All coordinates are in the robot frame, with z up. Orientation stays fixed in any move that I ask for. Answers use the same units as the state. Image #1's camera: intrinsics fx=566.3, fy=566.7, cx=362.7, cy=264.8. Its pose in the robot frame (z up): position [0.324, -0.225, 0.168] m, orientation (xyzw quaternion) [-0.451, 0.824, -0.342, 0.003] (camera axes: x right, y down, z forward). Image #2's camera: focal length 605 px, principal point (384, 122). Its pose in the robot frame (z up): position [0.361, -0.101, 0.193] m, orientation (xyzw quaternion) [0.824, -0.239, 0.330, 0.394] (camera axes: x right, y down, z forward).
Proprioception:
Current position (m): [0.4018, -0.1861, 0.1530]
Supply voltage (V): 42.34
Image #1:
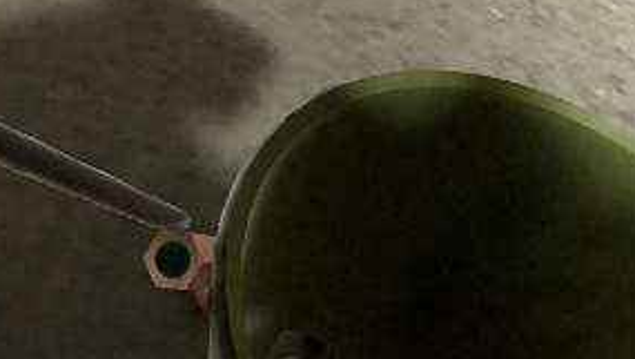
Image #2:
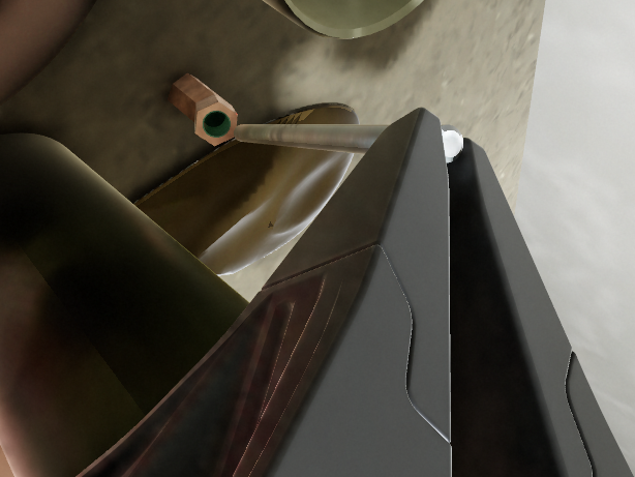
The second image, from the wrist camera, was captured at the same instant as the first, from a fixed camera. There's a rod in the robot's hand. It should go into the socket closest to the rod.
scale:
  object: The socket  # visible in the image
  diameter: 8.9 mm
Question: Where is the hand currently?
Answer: [0.4018, -0.1861, 0.1530]
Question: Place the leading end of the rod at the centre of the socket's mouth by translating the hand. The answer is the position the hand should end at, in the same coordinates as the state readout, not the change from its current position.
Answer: [0.3977, -0.1821, 0.1456]
